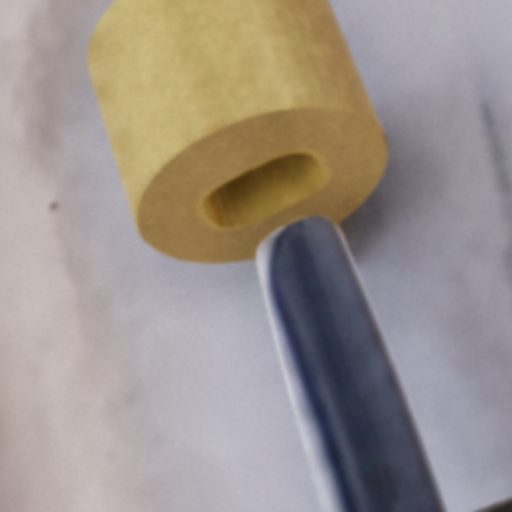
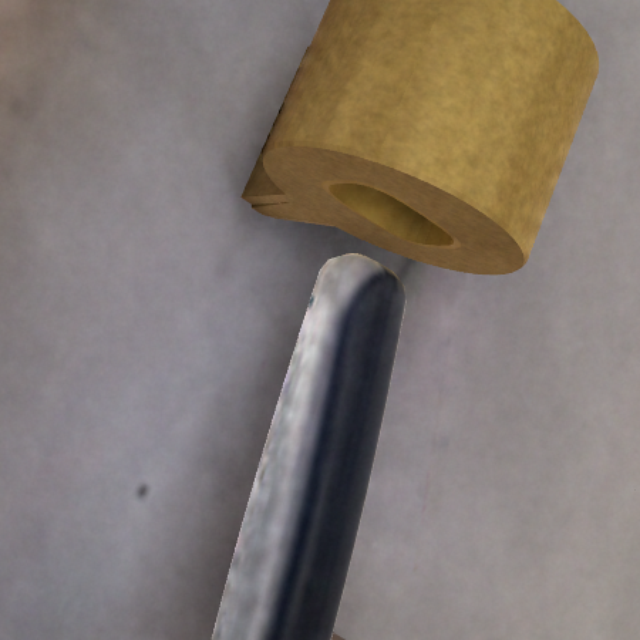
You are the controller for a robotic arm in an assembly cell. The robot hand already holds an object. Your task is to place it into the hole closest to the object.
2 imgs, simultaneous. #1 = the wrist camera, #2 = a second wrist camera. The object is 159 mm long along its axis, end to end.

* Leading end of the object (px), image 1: [293, 230]
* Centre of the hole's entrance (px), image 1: [264, 191]
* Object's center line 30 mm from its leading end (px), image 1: [350, 403]
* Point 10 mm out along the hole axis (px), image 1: [285, 250]
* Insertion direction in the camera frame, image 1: [-0.31, -0.85, 0.43]
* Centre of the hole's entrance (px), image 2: [391, 215]
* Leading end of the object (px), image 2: [369, 262]
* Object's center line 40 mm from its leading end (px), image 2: [289, 563]
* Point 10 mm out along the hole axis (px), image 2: [363, 284]
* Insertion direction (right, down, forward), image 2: [0.37, -0.91, 0.19]
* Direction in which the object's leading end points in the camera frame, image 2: [0.24, -0.91, 0.33]
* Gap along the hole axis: 0.006 m
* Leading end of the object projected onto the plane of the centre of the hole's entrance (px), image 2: [386, 220]
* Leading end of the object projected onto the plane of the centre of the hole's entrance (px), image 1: [280, 194]
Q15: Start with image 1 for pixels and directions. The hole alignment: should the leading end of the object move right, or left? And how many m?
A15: Left, 0.002 m
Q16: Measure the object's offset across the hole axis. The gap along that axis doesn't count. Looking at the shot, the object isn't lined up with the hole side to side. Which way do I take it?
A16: Left
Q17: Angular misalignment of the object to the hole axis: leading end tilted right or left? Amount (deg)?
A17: Right, 1°
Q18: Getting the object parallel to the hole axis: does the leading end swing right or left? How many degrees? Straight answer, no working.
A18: Left, 1°
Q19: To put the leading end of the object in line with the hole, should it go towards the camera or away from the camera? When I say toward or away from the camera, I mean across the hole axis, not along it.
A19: Towards
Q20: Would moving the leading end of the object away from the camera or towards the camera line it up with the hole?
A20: Towards
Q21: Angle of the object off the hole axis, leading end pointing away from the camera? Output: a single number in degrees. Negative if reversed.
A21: 11
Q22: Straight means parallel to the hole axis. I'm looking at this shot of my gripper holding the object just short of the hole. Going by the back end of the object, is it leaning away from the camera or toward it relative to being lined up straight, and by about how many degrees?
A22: Toward the camera, 11°
